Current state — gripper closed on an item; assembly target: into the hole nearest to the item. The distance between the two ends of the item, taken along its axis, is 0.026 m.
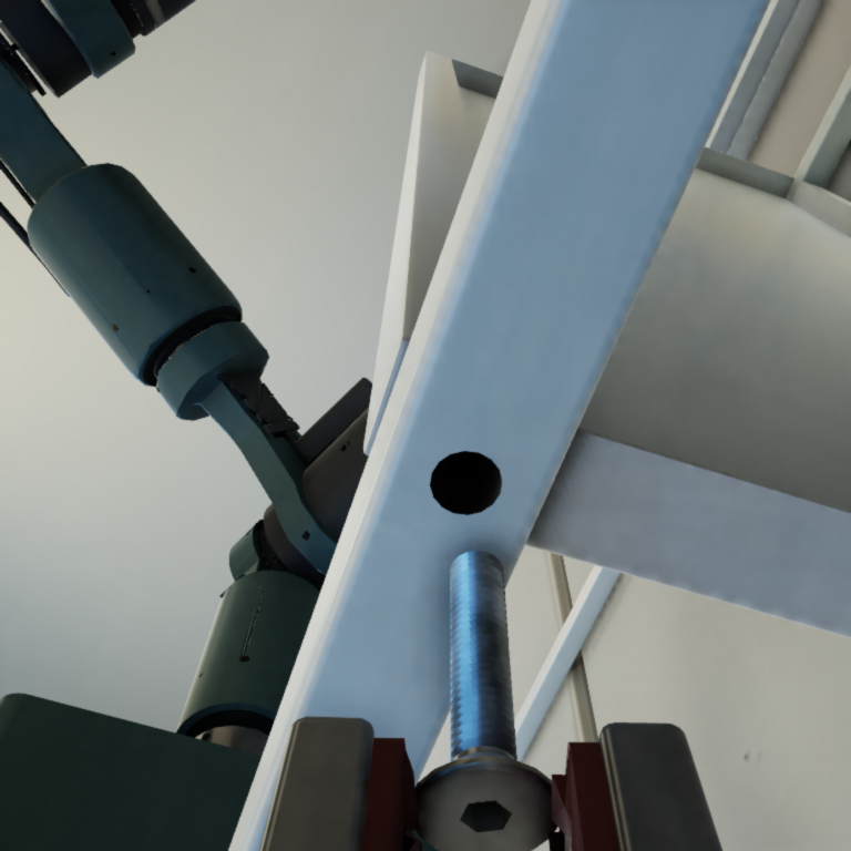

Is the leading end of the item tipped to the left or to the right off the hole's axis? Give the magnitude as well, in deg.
1 degree right
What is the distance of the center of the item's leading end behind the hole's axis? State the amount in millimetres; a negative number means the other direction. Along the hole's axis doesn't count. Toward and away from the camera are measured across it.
7.3
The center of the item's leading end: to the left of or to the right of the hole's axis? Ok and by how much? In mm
0.4 mm right
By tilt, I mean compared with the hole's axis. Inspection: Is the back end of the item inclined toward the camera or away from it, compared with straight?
The back end is inclined 7° away from the camera.
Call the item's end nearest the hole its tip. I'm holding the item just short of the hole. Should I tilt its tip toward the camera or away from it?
Away from the camera.
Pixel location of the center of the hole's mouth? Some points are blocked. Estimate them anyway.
[466, 483]
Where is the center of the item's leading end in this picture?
[476, 567]
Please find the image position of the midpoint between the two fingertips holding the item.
[484, 822]
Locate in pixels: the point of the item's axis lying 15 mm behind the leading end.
[481, 694]
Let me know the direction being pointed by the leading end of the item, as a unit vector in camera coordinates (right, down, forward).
[0.02, -0.53, 0.85]
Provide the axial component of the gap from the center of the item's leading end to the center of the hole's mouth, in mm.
2.4
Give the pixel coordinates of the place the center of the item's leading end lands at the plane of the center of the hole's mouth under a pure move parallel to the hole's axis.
[475, 553]
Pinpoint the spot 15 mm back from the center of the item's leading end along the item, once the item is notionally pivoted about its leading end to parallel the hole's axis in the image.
[485, 675]
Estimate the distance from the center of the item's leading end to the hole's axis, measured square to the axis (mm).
7.3
